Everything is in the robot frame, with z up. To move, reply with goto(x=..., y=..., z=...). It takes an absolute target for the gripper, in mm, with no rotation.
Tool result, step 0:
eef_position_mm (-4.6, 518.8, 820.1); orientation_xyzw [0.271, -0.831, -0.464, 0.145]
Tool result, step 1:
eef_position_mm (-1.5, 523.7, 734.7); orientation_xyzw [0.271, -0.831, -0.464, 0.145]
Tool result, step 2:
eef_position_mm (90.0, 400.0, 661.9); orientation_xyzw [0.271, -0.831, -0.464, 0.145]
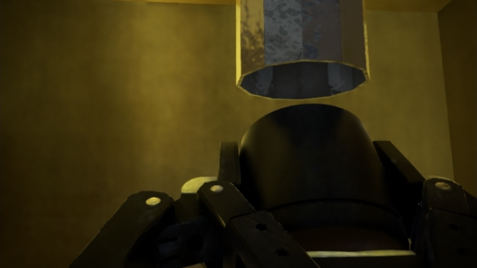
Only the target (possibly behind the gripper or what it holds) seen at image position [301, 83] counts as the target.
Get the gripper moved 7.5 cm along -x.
goto(x=15.0, y=400.0, z=661.9)
